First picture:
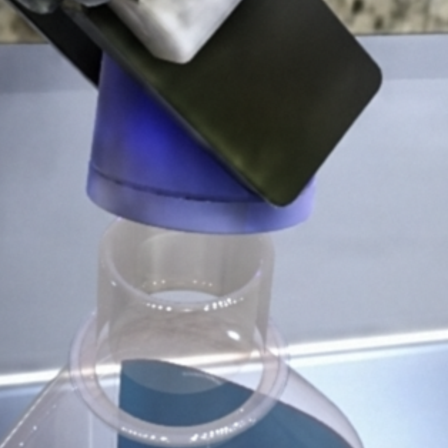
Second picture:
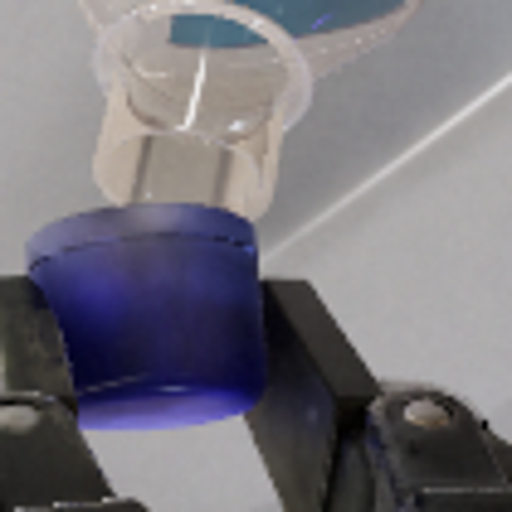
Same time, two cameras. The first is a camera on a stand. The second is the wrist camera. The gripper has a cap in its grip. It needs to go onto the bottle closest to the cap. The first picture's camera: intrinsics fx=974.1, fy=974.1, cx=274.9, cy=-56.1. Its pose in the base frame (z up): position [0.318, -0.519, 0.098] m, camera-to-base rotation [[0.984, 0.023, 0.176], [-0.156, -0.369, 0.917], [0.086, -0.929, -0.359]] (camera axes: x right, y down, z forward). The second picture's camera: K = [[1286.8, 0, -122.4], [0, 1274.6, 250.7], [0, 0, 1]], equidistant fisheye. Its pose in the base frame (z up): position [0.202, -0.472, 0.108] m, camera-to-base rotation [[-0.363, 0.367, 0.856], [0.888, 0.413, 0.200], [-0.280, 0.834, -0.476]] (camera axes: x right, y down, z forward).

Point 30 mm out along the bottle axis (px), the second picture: (144, 373)
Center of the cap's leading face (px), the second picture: (140, 241)
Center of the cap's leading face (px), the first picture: (200, 198)
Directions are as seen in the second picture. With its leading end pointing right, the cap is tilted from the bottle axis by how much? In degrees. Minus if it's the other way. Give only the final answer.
-15
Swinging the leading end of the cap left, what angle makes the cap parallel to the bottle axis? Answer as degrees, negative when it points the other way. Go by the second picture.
-15
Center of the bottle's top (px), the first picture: (187, 248)
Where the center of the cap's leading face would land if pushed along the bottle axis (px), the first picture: (195, 267)
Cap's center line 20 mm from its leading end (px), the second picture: (150, 388)
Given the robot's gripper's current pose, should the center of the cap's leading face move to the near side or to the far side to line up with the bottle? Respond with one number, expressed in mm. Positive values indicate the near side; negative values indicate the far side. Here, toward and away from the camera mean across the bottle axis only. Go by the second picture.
-1.1
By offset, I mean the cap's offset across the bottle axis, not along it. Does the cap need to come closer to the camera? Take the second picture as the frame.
No.
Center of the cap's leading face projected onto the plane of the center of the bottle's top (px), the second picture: (155, 171)
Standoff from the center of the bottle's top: 11.5 mm
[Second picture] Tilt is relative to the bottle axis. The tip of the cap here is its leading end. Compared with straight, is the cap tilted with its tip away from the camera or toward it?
It's tilted with its tip toward the camera.
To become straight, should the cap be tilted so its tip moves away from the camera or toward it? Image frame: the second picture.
It should be tilted so its tip moves away from the camera.
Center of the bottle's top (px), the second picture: (183, 181)
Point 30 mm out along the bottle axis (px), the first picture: (199, 63)
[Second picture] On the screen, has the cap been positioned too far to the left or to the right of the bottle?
It has been positioned too far to the left.
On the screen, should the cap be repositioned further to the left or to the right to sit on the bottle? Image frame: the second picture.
It should be repositioned further to the right.
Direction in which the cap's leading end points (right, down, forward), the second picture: [-0.01, -0.95, 0.31]
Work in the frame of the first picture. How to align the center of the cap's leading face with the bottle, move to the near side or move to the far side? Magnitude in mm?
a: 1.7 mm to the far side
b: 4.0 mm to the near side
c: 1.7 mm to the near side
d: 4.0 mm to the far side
d
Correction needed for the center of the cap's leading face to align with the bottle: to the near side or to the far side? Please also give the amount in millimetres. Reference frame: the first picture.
Far side, 4.0 mm
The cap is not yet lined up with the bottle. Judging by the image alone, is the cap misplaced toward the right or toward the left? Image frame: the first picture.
Toward the right
